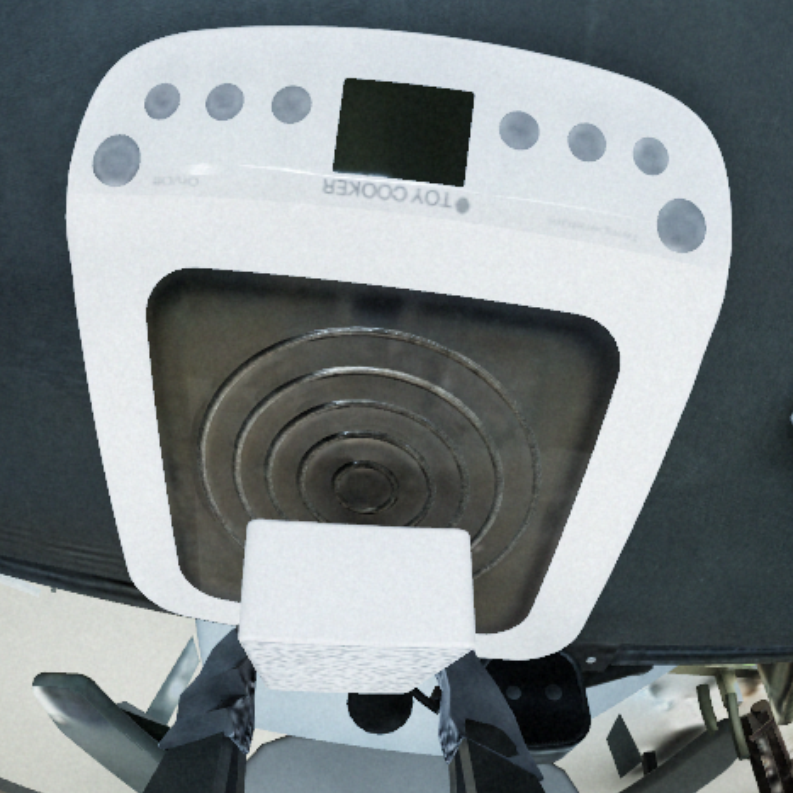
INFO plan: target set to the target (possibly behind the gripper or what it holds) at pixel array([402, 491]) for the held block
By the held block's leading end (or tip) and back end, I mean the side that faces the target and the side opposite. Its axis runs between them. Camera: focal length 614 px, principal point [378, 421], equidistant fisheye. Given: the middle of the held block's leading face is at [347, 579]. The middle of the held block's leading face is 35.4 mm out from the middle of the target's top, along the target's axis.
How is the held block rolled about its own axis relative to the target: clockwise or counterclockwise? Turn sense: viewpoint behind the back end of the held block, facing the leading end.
clockwise

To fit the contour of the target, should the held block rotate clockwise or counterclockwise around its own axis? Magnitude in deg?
counterclockwise, 2 degrees

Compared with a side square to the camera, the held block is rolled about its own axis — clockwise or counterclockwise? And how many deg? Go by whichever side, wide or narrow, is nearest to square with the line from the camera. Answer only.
clockwise, 4 degrees

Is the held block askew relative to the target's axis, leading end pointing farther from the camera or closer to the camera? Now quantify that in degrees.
closer, 25 degrees

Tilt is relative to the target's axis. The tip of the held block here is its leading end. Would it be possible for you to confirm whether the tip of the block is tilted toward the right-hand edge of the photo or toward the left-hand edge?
It is tilted toward the left-hand edge.

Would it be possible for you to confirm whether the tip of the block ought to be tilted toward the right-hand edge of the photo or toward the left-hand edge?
It ought to be tilted toward the right-hand edge.

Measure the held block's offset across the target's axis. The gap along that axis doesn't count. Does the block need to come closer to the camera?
No.
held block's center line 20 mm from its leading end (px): [345, 670]
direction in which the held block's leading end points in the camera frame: [0.00, -0.86, 0.52]
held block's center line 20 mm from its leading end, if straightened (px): [334, 654]
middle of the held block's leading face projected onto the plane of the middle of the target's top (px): [363, 478]
